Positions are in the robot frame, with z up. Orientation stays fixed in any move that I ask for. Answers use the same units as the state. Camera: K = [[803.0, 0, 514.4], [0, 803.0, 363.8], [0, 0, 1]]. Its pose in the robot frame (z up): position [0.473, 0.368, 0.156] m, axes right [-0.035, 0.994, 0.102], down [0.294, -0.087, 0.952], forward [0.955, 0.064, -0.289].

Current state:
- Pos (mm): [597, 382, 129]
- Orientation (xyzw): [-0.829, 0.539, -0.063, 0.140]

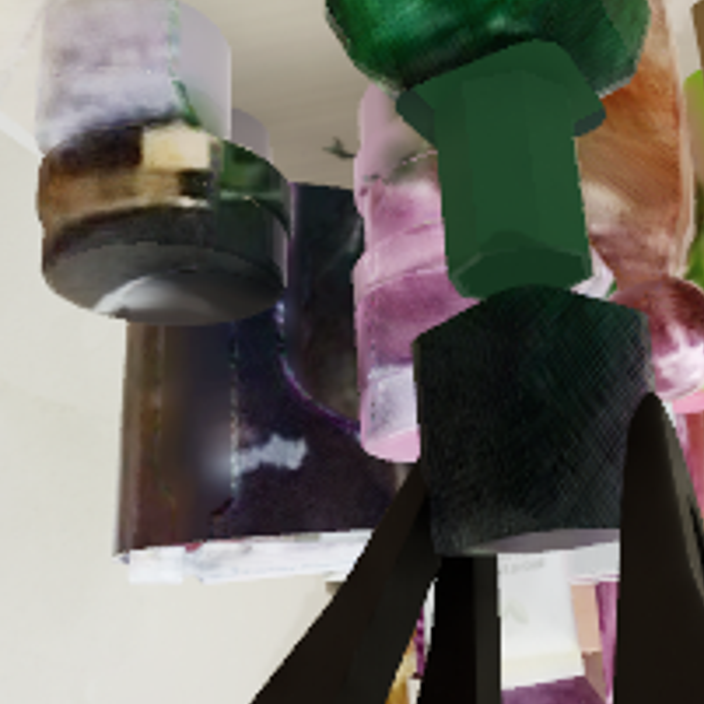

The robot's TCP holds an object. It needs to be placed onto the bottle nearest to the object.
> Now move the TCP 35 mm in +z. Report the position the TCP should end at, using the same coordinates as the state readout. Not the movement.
[597, 382, 164]
